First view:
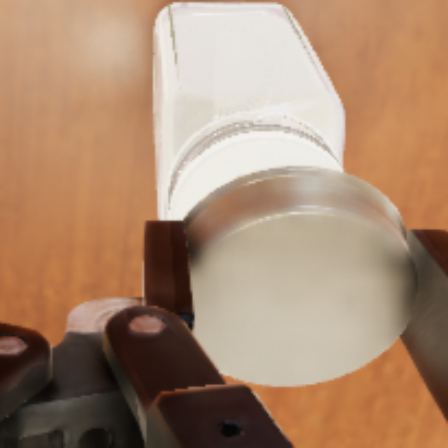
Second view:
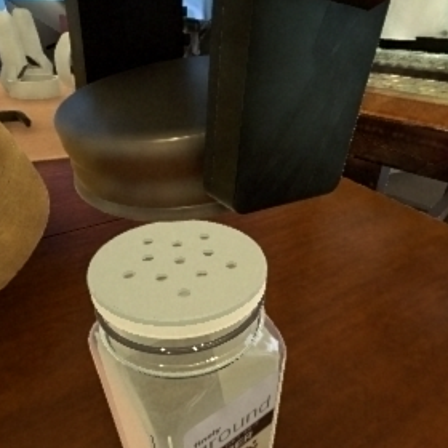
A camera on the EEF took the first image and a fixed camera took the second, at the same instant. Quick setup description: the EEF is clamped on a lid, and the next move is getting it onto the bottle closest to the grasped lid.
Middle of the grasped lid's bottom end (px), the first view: (285, 261)
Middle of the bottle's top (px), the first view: (263, 225)
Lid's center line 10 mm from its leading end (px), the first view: (294, 298)
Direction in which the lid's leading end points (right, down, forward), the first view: [0.00, -0.56, 0.83]
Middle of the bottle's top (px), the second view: (179, 260)
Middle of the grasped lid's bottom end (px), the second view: (194, 155)
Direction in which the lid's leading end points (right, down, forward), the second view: [0.09, 0.70, 0.70]
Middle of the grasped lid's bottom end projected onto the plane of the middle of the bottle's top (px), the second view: (199, 255)
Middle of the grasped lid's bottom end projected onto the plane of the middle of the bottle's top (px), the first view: (269, 205)

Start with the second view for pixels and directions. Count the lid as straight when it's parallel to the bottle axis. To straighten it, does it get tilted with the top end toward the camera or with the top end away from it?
Top away

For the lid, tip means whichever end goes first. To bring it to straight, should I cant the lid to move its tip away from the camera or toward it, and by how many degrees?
Tip toward the camera, 5.6°

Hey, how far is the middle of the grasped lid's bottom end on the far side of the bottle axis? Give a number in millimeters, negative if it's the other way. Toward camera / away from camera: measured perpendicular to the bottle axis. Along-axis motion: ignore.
1.7

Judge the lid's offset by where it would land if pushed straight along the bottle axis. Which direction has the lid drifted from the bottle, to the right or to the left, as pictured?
It has drifted to the right.

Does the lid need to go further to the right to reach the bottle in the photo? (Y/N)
N

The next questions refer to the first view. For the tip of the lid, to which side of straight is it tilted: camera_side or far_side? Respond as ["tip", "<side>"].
["tip", "camera_side"]

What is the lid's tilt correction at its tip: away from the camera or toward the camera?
The tip needs 9.5° away from the camera.

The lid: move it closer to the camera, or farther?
Farther

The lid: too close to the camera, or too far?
Too close
